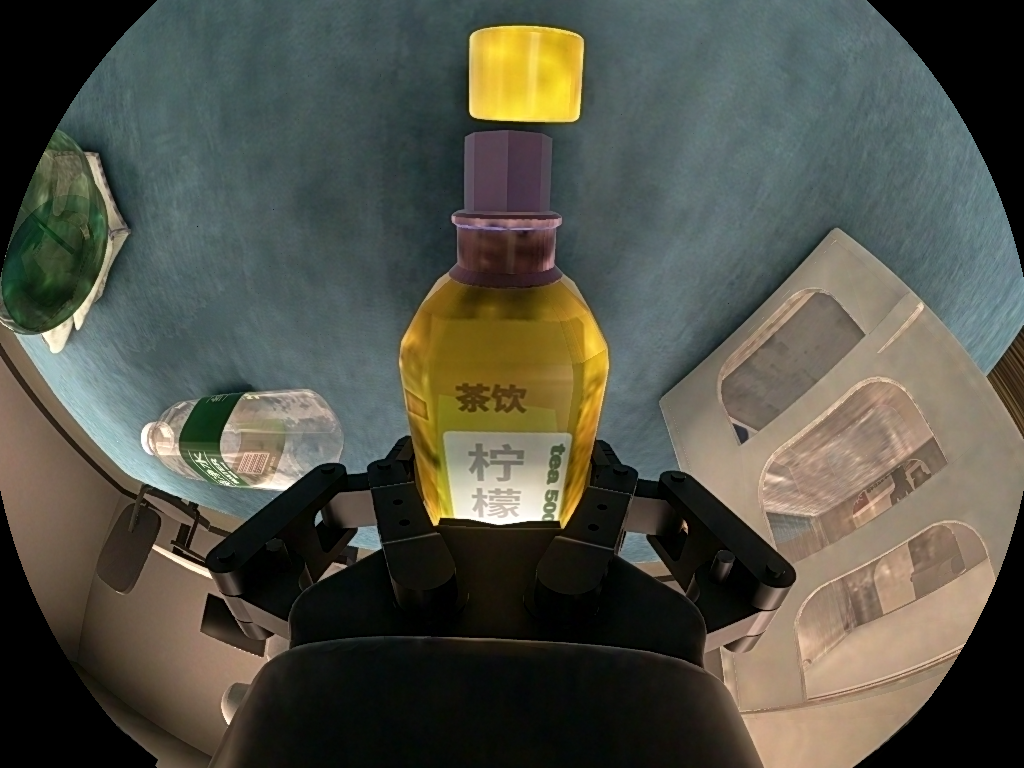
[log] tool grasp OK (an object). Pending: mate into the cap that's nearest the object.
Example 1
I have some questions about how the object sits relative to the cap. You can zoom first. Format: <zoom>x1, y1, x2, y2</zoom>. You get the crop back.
<zoom>340, 40, 720, 420</zoom>
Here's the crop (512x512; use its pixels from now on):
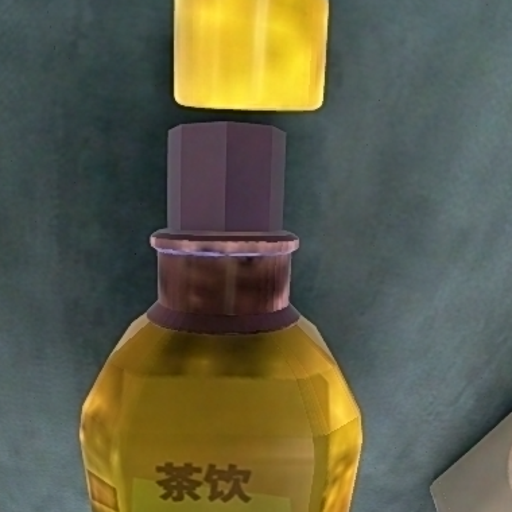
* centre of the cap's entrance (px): (248, 103)
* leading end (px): (227, 129)
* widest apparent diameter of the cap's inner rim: 127 px
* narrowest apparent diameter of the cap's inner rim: 10 px
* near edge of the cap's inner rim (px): (249, 109)
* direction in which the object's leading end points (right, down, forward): [0.02, -0.85, -0.53]
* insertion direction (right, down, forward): [0.02, -0.68, -0.74]
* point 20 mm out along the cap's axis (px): (245, 191)
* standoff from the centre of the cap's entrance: 5.8 mm
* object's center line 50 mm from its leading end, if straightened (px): (224, 326)
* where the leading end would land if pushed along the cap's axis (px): (227, 103)
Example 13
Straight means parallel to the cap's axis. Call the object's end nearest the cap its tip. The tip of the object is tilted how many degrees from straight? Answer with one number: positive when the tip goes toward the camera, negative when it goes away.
-15°
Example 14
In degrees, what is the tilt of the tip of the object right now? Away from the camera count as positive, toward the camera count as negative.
+15°
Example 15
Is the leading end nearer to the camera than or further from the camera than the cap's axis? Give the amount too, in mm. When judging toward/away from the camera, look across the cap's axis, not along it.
Unclear from this view: probably between 7.0 mm nearer and 8.0 mm further. I'd look again from closer, or from another side.
